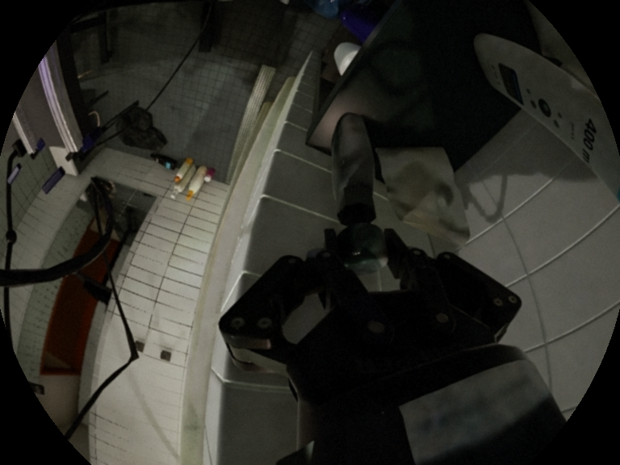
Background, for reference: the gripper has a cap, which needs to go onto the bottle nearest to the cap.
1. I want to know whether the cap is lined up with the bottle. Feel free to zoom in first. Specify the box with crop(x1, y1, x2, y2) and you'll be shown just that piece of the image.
crop(290, 160, 400, 270)
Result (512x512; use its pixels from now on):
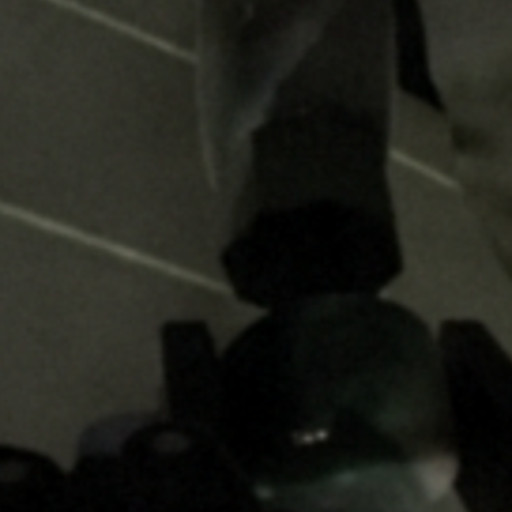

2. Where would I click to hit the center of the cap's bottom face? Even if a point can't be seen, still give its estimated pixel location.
(325, 360)

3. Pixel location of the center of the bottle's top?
(314, 263)

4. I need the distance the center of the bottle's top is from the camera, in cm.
17.1 cm

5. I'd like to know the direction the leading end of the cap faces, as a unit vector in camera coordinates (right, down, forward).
[0.00, -0.80, 0.60]

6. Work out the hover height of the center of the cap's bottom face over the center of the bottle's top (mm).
16.7 mm

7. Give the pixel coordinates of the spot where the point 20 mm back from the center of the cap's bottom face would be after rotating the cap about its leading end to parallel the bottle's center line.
(335, 470)

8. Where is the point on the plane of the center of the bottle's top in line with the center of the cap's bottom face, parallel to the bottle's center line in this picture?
(317, 278)

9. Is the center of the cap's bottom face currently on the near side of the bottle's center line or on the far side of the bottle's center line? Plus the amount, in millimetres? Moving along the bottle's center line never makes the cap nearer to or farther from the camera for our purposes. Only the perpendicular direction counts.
far side, 4.1 mm

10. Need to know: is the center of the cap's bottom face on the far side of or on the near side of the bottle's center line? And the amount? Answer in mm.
far side, 4.1 mm

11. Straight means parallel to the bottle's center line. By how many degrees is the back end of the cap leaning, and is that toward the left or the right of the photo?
3°, toward the right.

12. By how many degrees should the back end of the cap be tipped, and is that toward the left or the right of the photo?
3°, toward the left.

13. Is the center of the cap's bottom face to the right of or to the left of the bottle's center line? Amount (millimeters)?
right, 0.2 mm
